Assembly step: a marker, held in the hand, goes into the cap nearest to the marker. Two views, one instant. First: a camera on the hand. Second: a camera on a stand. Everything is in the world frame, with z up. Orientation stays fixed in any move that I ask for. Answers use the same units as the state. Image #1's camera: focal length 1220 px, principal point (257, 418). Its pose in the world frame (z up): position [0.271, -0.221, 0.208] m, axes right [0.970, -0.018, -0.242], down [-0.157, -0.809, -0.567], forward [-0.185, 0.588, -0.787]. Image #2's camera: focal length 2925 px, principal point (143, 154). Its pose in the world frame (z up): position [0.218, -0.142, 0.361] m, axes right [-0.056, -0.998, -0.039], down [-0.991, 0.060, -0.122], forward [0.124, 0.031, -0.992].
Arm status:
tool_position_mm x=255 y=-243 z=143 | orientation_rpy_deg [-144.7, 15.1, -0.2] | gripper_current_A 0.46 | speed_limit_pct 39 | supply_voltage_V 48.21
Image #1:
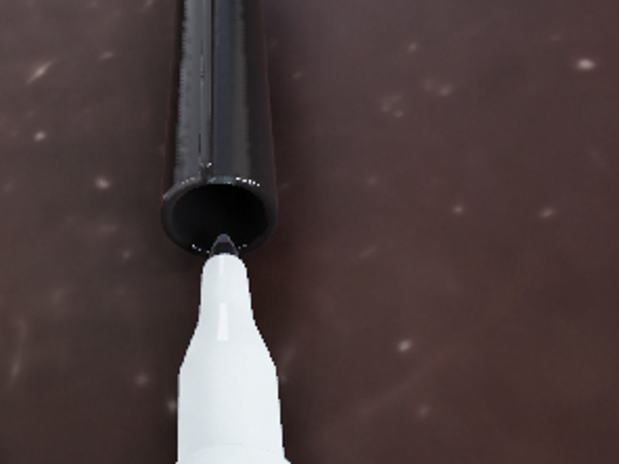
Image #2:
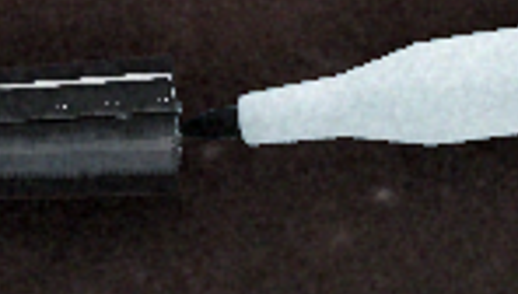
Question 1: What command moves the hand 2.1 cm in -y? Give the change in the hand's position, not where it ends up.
x=0 y=-21 z=0
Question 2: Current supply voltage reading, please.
48.21 V
